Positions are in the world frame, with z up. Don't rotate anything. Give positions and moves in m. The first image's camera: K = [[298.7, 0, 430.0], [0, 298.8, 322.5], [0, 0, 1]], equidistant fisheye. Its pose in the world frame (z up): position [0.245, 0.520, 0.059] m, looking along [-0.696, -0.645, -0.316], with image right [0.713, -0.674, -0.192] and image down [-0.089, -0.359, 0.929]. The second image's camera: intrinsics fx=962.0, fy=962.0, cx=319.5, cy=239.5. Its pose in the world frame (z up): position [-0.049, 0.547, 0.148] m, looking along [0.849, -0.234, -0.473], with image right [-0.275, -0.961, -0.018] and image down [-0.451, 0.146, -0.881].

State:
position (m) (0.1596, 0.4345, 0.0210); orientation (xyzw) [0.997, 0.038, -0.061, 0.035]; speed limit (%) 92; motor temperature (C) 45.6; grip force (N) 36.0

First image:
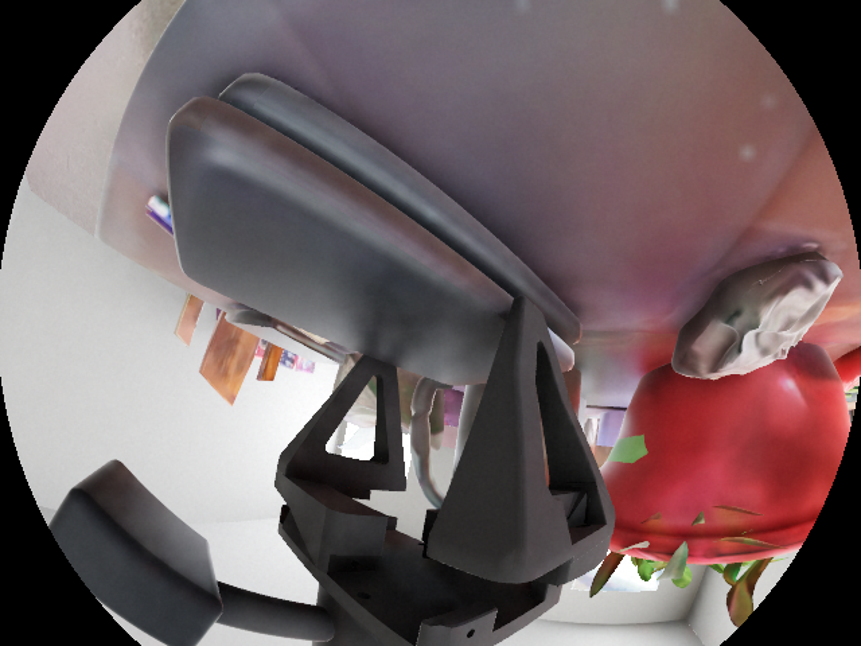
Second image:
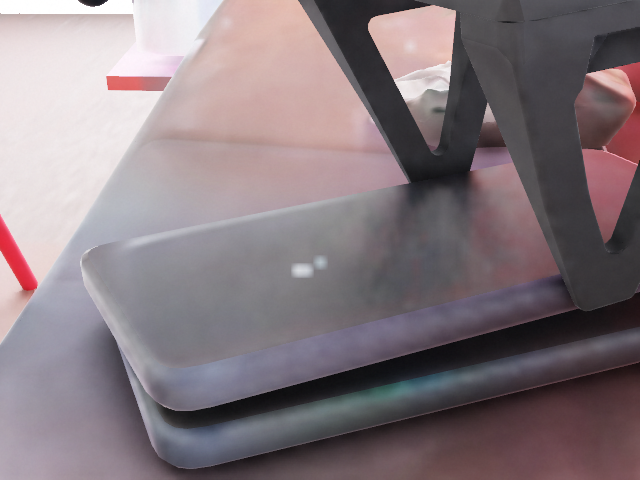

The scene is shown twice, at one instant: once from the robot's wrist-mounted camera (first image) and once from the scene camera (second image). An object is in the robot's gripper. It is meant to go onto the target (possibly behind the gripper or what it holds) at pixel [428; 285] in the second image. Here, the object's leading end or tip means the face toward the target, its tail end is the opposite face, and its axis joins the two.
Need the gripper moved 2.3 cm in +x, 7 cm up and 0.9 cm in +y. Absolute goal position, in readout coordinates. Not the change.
(0.1826, 0.4435, 0.0910)
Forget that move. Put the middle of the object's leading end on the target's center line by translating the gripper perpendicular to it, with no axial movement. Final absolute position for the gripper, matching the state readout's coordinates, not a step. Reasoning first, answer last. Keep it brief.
Now at (0.1596, 0.4345, 0.0210)
Move by (0.0043, -0.0053, 0.0000)
x: 0.1596 + 0.0043 = 0.1639
y: 0.4345 - 0.0053 = 0.4292
z: 0.0210 + 0.0000 = 0.0210
So: (0.1639, 0.4292, 0.0210)
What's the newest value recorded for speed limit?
92%
